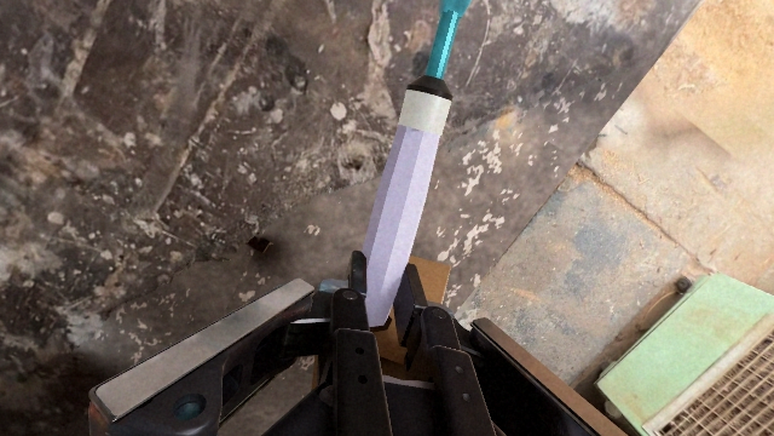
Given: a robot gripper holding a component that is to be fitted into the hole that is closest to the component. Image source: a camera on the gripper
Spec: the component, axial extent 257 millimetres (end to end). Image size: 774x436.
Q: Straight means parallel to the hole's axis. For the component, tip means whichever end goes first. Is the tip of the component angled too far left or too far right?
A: Too far left

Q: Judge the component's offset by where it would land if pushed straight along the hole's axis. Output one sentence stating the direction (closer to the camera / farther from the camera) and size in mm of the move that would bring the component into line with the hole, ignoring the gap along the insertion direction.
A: Move it 3.6 mm farther from the camera.

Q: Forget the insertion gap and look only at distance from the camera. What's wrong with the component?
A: Too close to the camera.

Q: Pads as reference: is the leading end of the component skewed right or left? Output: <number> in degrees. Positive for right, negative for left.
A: +2.1
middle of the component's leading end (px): [369, 314]
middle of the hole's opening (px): [369, 318]
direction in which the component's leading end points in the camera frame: [-0.24, 0.92, 0.29]
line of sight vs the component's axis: 55.7°
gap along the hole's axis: 4.5 mm
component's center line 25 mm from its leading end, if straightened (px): [376, 271]
